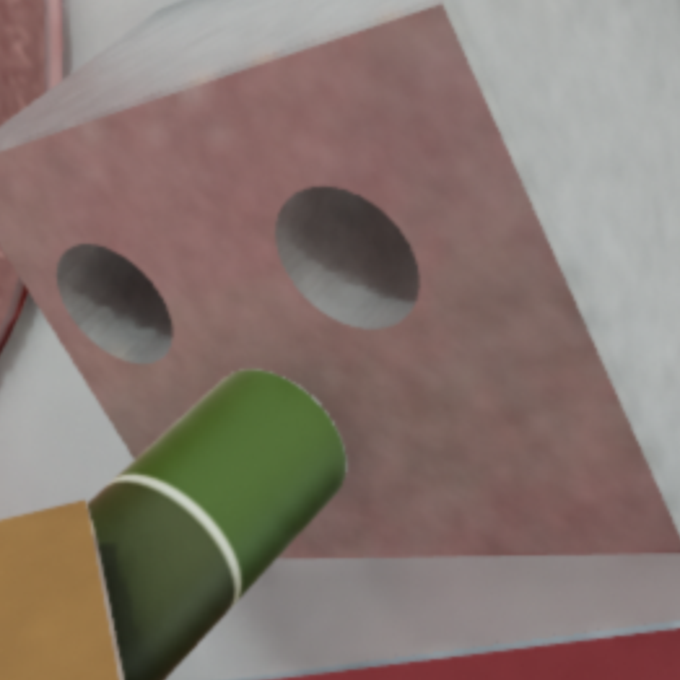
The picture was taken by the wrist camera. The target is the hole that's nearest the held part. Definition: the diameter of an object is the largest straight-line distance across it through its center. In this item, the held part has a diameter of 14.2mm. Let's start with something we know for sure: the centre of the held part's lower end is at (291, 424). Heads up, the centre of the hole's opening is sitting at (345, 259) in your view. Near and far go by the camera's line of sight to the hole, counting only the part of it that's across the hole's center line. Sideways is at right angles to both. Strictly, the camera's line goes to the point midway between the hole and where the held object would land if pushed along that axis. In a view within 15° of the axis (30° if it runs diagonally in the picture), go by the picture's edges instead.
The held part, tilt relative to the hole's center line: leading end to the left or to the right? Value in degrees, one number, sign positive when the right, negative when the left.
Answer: +3
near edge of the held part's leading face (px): (324, 390)
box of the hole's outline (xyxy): [275, 186, 419, 328]
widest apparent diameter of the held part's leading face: 148 px
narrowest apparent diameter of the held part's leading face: 91 px
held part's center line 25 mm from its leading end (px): (114, 601)
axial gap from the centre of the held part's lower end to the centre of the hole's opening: 20.8 mm
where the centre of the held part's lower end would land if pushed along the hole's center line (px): (402, 297)
